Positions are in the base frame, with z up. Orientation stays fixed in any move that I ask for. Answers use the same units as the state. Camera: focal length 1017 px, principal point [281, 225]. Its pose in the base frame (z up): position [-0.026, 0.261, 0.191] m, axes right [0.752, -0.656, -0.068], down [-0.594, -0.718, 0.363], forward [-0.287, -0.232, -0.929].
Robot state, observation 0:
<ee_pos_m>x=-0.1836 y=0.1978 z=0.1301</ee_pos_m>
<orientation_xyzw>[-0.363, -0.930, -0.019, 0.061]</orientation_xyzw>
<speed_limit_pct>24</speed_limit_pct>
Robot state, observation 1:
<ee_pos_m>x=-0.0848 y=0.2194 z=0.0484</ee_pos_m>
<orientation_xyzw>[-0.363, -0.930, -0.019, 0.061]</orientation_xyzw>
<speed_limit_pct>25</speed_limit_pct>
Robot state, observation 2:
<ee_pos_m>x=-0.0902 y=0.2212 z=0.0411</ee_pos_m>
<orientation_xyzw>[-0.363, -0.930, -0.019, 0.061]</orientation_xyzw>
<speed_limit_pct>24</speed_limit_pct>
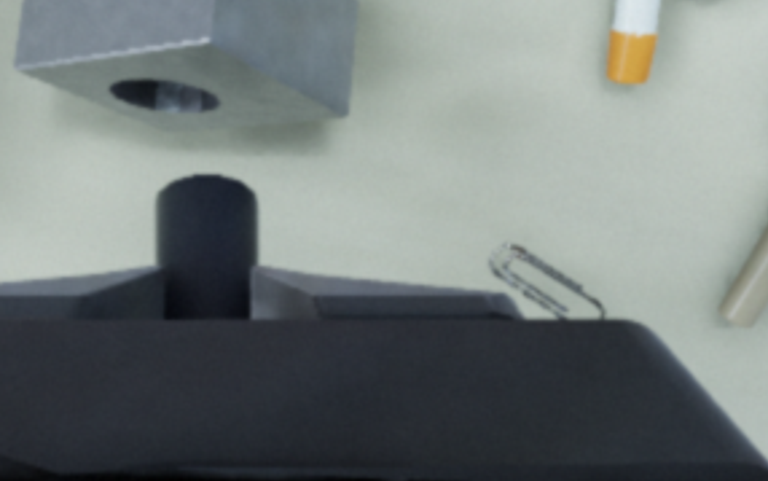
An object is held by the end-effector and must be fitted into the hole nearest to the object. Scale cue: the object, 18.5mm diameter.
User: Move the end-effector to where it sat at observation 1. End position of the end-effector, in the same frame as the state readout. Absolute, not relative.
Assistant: x=-0.0848 y=0.2194 z=0.0484
